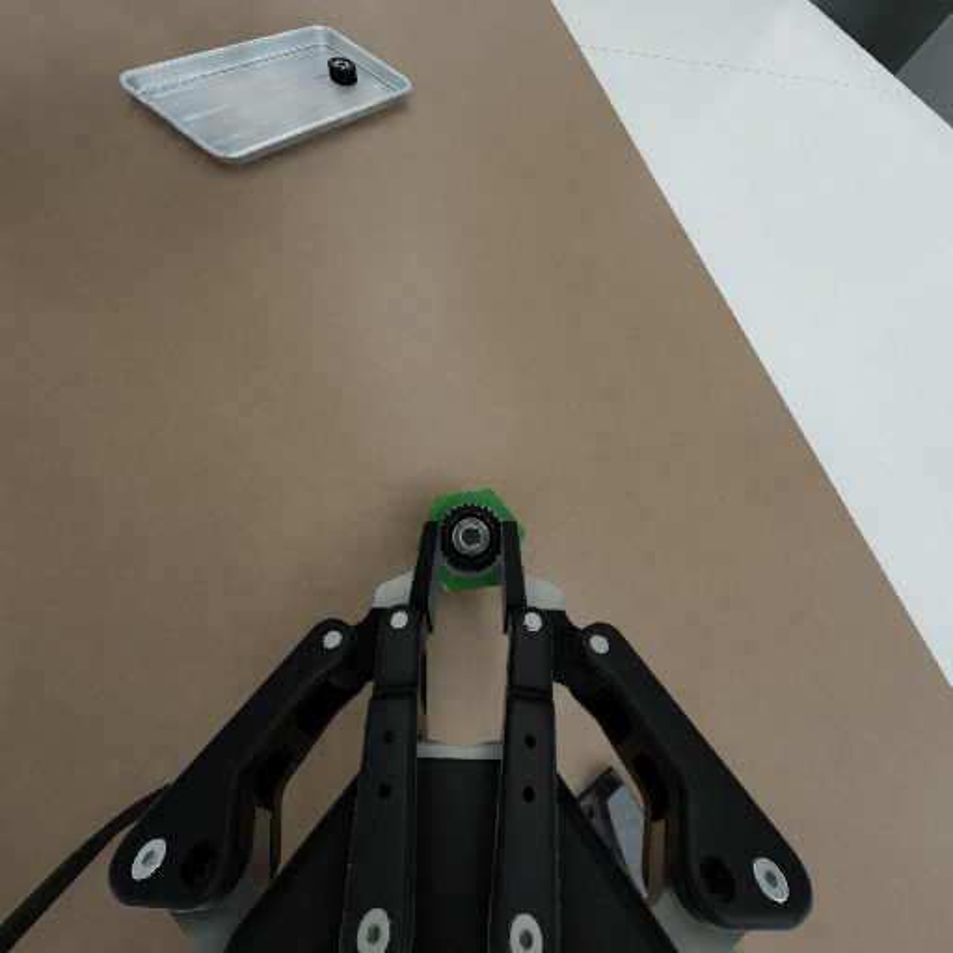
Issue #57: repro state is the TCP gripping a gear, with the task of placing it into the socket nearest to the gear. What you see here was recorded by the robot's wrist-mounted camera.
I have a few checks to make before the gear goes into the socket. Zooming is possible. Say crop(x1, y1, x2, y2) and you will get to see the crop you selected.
crop(380, 430, 570, 620)
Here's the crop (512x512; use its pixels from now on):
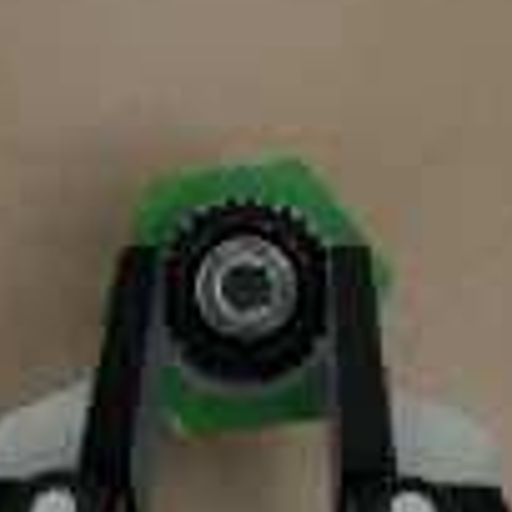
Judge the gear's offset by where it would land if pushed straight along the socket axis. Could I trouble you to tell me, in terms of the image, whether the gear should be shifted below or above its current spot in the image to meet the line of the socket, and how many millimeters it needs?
Below, 2.8 mm
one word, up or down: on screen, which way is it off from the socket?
up
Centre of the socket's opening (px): (245, 296)
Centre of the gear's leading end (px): (248, 281)
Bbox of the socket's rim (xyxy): [153, 203, 338, 390]
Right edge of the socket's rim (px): (338, 296)
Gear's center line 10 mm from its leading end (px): (246, 287)
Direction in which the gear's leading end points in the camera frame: [0.02, 0.07, 1.00]
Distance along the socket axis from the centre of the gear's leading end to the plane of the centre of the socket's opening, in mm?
Unclear from nearly end-on: probably 0 to 9 mm. A look from the side would help.
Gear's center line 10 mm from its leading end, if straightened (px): (246, 287)
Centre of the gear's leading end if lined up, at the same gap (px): (245, 297)
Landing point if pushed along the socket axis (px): (248, 279)
